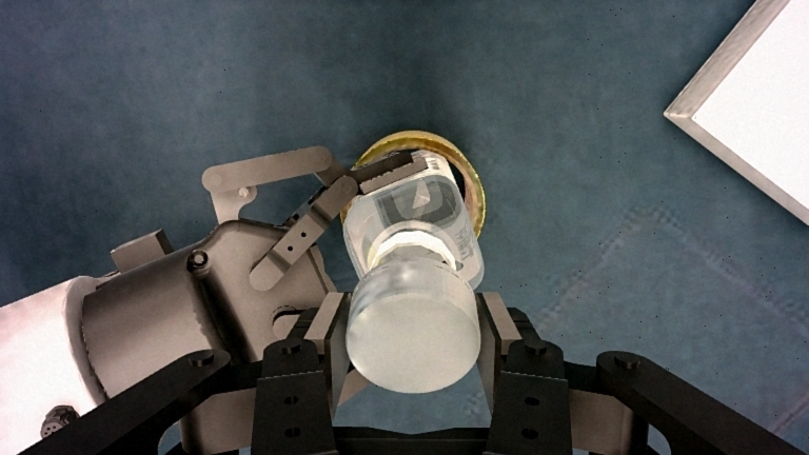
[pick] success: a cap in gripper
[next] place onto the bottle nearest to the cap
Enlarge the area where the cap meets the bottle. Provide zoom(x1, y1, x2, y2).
zoom(310, 180, 530, 400)
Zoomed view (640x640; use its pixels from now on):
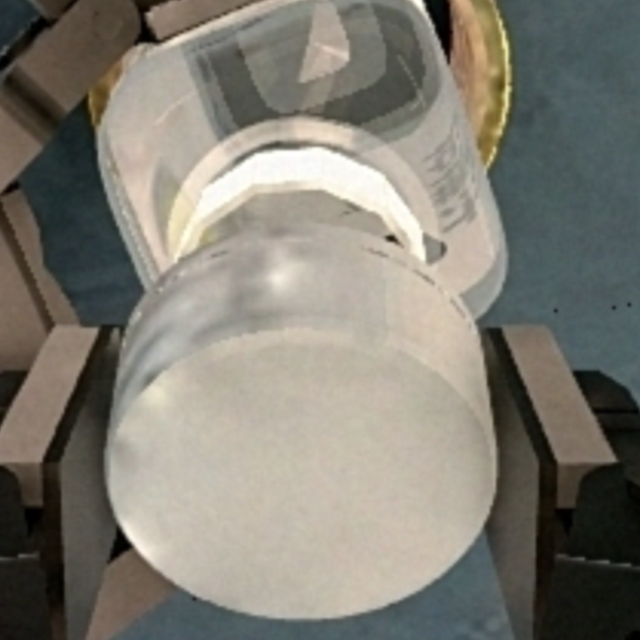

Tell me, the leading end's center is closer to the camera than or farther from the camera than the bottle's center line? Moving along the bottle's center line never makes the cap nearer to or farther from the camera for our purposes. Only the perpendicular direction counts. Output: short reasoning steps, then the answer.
Leading end at (301,373), bottle at (299,304)
Gap along the axis ≈ 27.4 mm
Pushed straight on, it lands at (303,285)
Its miss has a component of 19.1 px closer to the camera
Scale that way ≈ 7.14 px/mm
Offset = 19.1 / 7.14 = 2.7 mm
=> Closer

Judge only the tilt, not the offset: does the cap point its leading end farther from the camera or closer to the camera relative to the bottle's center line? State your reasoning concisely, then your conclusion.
Leading end at (301,373)
10 mm back along its center line: (300,433)
If it were straight, that would be at (300,414)
The difference has a component of 20.5 px farther from the camera
At about 8.62 px/mm, that's 20.5 / 8.62 = 2.4 mm
Its tail end leans asin(2.4 / 10) = 14° that way, so its leading end points closer to the camera
=> Closer
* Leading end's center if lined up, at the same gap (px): (296,395)
